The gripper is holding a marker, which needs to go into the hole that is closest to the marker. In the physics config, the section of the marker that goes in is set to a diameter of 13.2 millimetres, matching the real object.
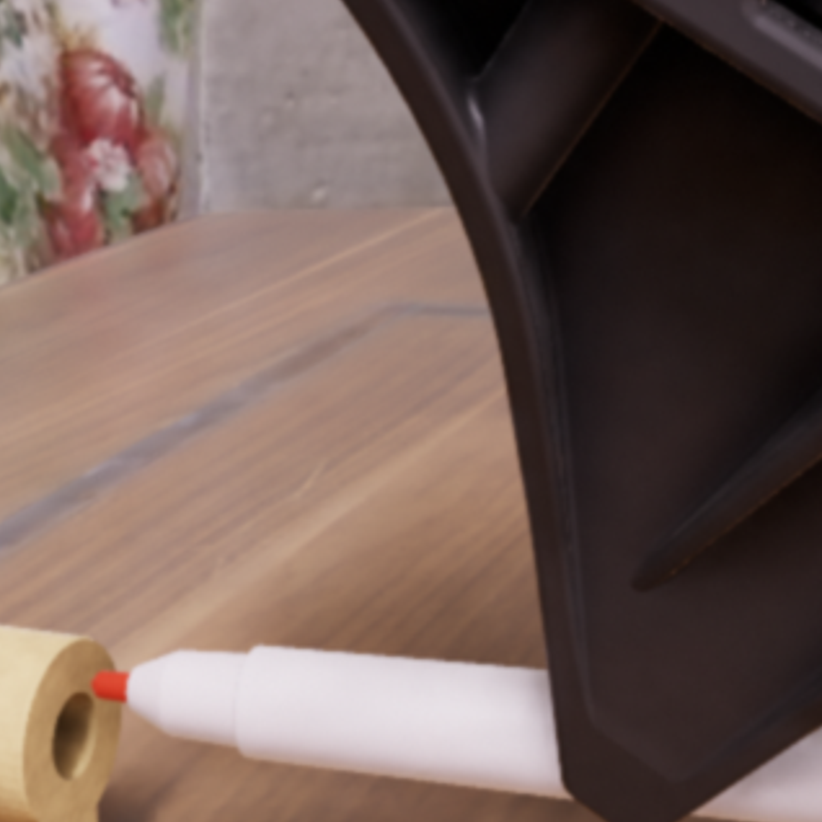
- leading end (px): (89,683)
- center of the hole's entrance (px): (75,736)
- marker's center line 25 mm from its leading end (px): (239,699)
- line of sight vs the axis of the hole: 61 degrees
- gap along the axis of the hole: 3.3 mm
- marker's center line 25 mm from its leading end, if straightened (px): (237,705)
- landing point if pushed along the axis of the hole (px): (71,680)

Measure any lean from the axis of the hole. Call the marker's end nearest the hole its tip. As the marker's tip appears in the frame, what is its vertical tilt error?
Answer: Tip tilted down

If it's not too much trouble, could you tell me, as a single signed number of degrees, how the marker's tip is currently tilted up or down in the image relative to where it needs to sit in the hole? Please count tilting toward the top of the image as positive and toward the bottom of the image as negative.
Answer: -2°

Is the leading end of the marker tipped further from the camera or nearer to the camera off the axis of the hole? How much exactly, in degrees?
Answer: 1 degree nearer

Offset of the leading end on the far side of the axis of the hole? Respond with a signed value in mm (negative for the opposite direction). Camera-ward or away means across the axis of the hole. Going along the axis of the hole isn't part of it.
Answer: -4.3

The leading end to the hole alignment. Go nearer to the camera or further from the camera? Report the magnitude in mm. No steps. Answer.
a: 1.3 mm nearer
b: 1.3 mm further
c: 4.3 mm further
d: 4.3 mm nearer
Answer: c
